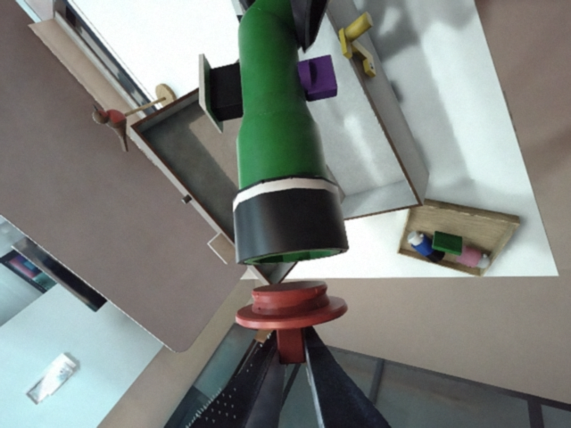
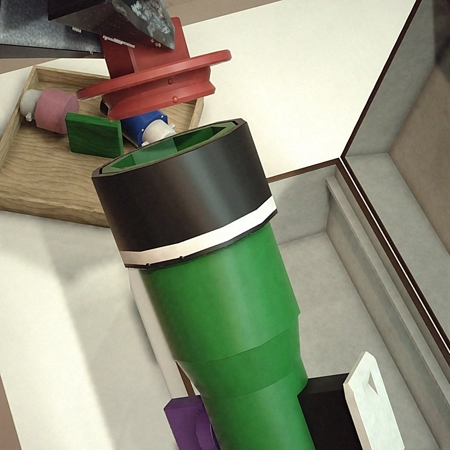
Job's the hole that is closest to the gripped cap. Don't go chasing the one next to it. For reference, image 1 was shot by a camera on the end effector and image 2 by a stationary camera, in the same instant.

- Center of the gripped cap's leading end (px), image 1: [289, 285]
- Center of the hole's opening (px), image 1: [292, 257]
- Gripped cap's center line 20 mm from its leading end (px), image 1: [293, 324]
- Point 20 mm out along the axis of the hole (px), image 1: [297, 295]
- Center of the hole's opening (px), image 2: [168, 146]
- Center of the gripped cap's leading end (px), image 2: [162, 107]
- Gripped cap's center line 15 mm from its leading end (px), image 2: [151, 67]
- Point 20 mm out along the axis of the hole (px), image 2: [149, 95]
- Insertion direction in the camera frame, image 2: [0.33, 0.92, 0.22]
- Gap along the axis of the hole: 14 mm
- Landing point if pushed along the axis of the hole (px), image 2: [176, 144]
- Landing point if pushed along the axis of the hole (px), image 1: [286, 258]

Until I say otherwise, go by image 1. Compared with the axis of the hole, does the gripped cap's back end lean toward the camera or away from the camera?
Away

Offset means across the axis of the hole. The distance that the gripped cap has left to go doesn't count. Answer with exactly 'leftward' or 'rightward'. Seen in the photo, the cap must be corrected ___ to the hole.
rightward

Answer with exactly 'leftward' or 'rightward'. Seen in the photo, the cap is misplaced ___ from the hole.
leftward

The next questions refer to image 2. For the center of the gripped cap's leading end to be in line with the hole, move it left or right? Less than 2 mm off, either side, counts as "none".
Left

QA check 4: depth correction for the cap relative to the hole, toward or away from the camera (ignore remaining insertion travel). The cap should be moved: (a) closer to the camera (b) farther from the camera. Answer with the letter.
b

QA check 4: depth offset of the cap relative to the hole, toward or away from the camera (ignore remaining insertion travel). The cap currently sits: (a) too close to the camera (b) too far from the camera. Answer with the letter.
a
